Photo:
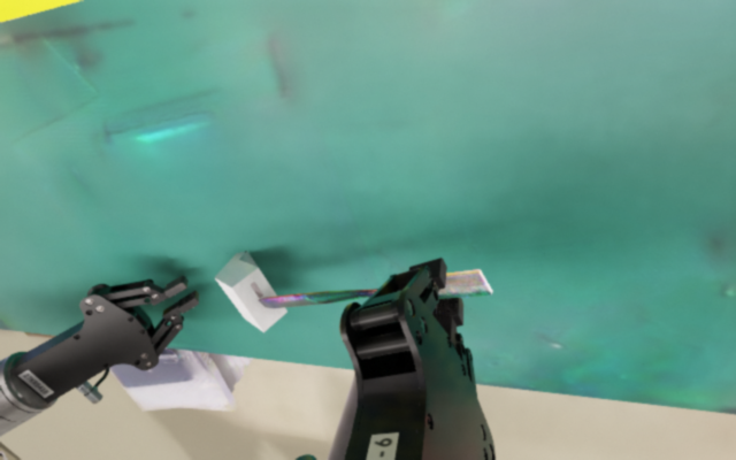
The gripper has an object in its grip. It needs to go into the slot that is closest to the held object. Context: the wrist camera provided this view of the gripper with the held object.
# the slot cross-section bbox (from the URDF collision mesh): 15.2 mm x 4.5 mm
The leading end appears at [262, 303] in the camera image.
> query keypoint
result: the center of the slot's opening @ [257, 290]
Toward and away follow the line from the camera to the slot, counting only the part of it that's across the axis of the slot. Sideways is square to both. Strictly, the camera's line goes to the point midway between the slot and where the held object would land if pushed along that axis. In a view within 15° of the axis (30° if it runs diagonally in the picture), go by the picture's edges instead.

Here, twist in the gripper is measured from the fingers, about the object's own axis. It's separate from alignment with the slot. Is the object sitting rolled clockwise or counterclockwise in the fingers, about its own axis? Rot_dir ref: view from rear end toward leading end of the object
counterclockwise

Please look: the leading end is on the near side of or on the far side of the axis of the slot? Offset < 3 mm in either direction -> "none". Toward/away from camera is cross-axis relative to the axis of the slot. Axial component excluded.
far side

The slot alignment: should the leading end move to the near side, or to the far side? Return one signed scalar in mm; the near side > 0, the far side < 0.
7.8

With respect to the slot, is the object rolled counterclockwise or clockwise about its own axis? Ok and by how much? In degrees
counterclockwise, 10°

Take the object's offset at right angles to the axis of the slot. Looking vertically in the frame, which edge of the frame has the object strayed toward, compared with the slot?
The bottom edge

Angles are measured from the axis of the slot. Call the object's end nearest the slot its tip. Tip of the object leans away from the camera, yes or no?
No

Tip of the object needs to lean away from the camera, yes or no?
Yes

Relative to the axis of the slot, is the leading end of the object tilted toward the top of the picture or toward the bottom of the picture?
down

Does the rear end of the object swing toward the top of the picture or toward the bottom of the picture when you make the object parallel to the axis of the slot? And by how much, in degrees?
down, 19°
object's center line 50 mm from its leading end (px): [304, 299]
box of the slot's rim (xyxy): [249, 281, 264, 299]
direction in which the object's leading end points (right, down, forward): [-0.78, 0.18, 0.60]
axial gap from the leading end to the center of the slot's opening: 5.1 mm
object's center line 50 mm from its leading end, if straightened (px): [292, 320]
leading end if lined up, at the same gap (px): [259, 291]
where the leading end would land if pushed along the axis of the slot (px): [260, 302]
